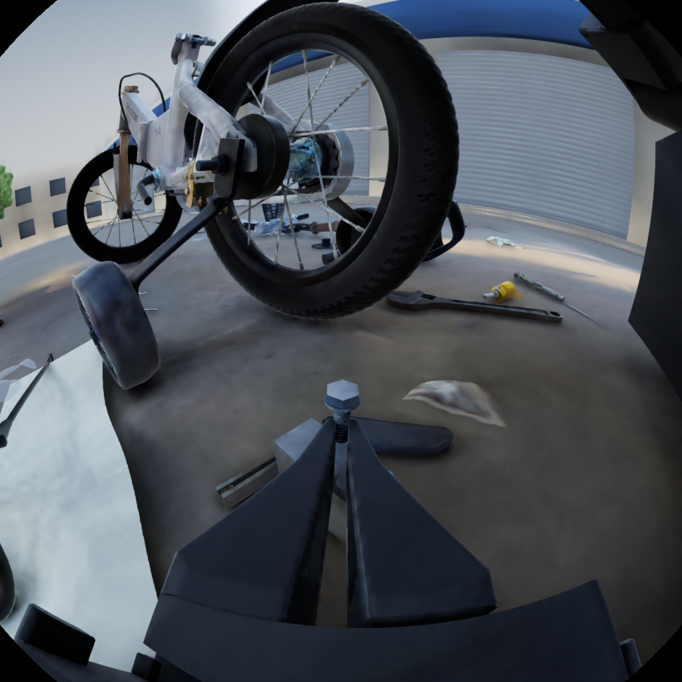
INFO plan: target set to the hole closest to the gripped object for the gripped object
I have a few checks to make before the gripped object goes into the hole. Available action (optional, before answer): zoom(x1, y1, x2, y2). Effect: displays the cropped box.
zoom(250, 360, 420, 530)
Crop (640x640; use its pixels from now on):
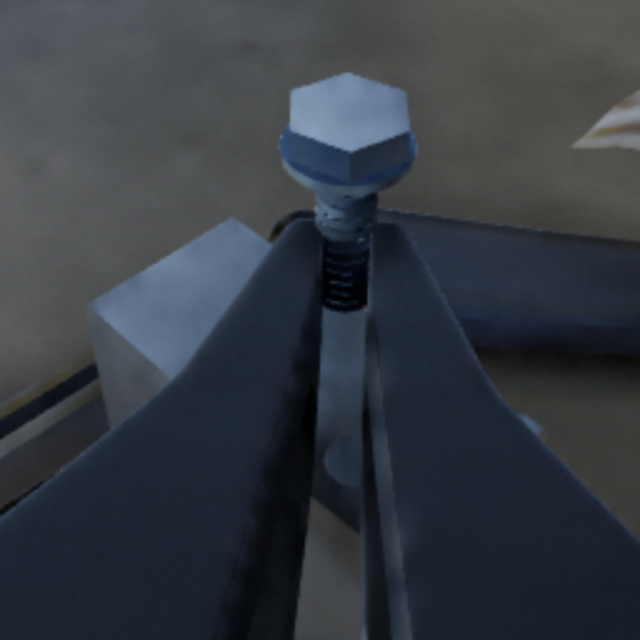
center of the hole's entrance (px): [357, 460]
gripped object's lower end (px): [344, 291]
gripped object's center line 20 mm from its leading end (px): [348, 125]
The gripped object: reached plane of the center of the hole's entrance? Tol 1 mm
no
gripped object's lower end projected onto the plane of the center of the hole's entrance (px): [343, 399]
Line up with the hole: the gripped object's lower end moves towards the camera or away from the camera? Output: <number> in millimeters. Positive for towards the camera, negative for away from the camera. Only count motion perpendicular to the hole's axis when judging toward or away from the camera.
+8
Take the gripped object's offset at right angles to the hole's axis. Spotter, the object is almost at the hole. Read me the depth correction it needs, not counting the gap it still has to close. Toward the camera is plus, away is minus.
+8 mm
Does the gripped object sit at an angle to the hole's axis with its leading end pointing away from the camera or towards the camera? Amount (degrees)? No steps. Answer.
towards, 0.7°
